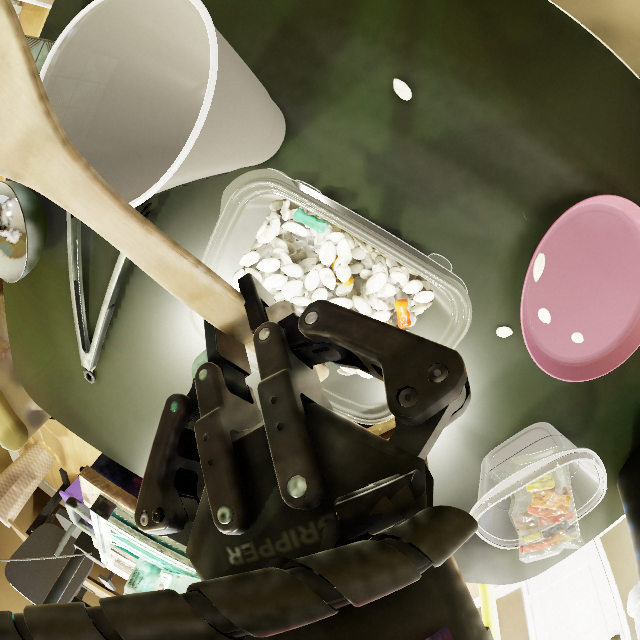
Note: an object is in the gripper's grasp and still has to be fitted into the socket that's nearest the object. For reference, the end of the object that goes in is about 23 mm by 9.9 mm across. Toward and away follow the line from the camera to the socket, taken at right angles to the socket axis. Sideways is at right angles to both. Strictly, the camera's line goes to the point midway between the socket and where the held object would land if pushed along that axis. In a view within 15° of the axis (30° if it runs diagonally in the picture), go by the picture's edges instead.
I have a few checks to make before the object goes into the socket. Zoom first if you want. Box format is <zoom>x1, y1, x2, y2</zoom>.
<zoom>270, 340, 400, 470</zoom>
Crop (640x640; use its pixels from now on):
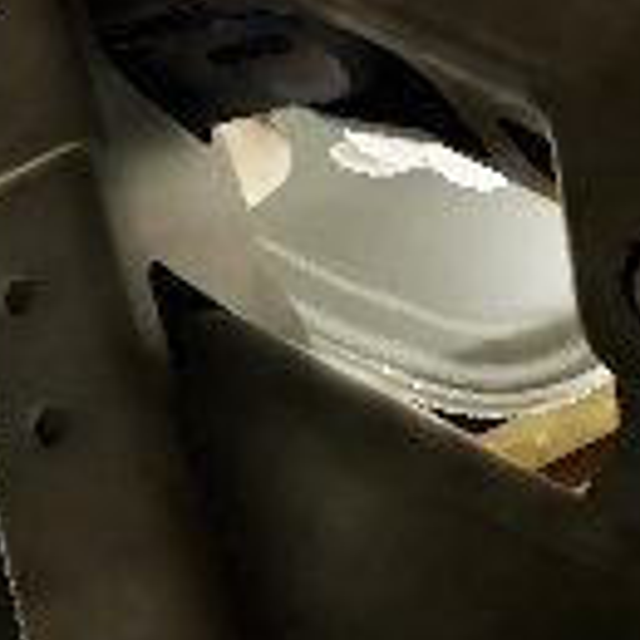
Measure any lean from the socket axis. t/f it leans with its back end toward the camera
true
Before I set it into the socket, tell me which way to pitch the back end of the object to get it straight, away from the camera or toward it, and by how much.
Away from the camera by 23.2°
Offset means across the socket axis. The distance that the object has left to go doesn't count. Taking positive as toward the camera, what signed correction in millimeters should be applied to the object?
+4.7 mm
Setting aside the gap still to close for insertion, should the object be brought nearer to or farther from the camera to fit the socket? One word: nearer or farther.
nearer
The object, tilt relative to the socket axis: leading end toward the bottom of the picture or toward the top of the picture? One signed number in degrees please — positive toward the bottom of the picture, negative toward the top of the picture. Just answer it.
-3.0
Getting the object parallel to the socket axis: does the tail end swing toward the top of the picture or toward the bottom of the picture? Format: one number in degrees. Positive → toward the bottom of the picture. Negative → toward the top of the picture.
-3.0
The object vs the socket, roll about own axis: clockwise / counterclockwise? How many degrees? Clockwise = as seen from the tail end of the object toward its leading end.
12.0 degrees counterclockwise
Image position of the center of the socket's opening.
(559, 459)
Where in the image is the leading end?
(237, 185)
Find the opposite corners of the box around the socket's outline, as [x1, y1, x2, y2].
[487, 396, 634, 521]
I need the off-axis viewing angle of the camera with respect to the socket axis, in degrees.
32.6
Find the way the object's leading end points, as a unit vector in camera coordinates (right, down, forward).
[0.34, 0.38, 0.86]
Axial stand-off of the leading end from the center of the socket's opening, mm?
106.6 mm
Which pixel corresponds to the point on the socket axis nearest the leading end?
(254, 198)
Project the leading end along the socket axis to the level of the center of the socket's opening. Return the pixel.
(543, 446)
